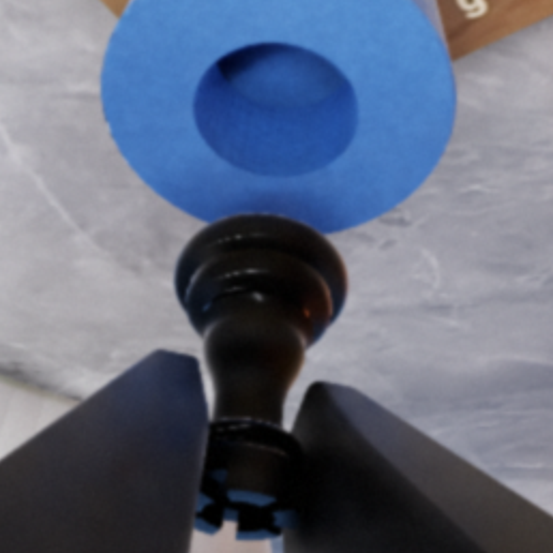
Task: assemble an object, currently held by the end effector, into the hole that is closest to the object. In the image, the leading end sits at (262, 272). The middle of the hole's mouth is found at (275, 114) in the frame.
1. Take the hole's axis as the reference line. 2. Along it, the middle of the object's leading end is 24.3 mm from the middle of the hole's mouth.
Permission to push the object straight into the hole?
No. Tilt the object's back end 3 degrees away from the camera, pivoting on its leading end. Shift the object 3.3 mm towards the camera. Then guide it straight in.
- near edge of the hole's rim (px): (284, 43)
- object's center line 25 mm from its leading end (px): (240, 482)
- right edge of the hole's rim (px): (358, 125)
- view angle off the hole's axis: 36 degrees
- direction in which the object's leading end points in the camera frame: [0.07, -0.73, 0.68]
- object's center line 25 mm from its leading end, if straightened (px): (236, 487)
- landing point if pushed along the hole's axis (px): (278, 135)
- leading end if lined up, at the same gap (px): (257, 251)
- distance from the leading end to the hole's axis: 3.4 mm
